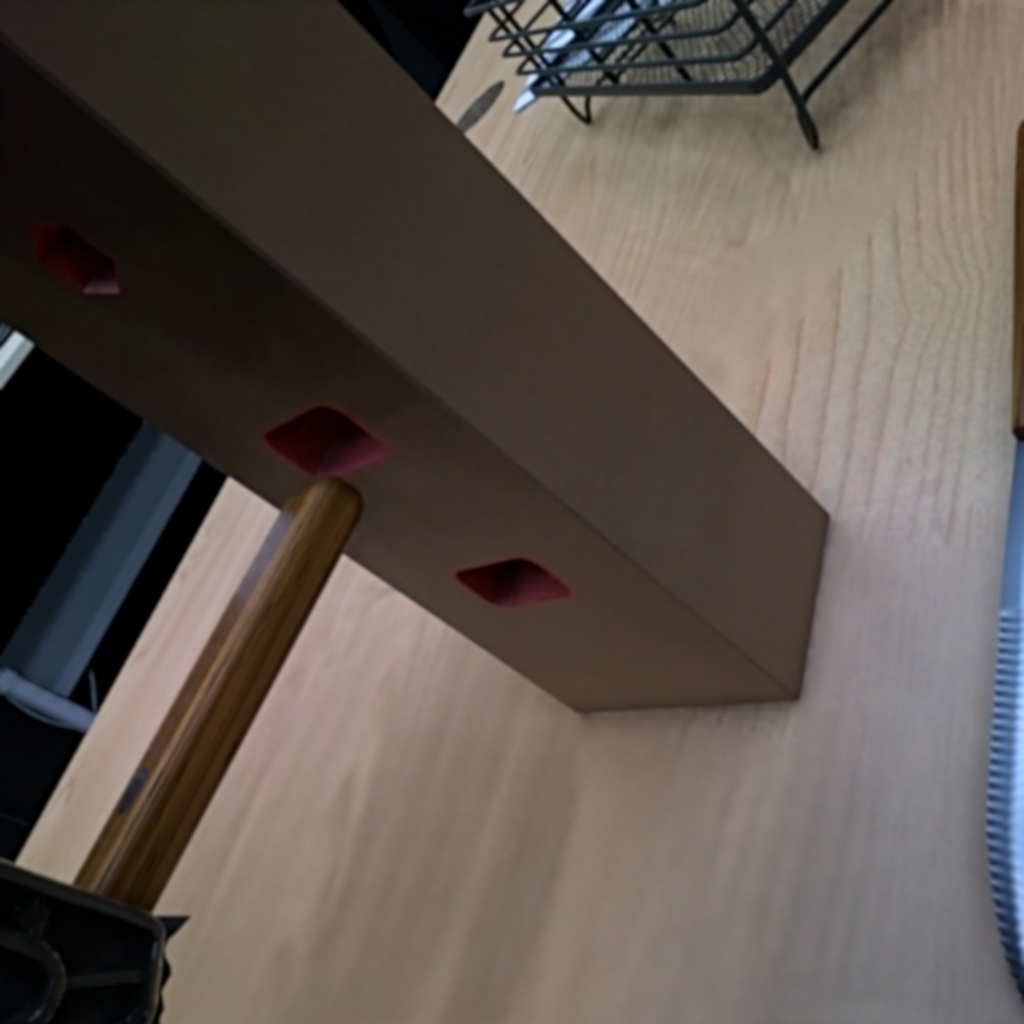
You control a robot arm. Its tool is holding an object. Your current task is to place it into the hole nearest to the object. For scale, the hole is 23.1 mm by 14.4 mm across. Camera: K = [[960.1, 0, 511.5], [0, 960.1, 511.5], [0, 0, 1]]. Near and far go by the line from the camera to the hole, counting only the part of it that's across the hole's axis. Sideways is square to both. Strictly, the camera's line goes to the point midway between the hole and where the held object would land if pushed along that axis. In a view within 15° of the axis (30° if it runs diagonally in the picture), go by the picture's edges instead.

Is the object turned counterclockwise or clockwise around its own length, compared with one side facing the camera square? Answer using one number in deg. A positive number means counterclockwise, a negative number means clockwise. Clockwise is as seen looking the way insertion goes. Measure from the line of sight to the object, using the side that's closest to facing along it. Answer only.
-14

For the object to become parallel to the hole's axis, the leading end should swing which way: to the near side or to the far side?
far side

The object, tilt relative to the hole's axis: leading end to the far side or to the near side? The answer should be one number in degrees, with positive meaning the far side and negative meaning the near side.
-3

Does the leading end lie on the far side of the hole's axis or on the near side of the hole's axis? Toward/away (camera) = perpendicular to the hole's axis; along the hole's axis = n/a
far side

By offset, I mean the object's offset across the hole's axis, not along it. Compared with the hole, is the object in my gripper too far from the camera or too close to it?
It's too far from the camera.

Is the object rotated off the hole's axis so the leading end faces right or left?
right

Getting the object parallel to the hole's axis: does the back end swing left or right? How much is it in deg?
3° right

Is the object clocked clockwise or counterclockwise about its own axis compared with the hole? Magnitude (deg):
7° counterclockwise

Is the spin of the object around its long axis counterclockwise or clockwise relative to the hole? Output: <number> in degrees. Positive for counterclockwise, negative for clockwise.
7
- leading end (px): [334, 488]
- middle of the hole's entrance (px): [324, 445]
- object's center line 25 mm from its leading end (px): [263, 617]
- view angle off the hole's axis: 61°
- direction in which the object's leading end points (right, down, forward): [0.36, -0.82, 0.45]
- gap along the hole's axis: 0.61 cm
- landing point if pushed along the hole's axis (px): [348, 460]
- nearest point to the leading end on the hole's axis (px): [309, 473]
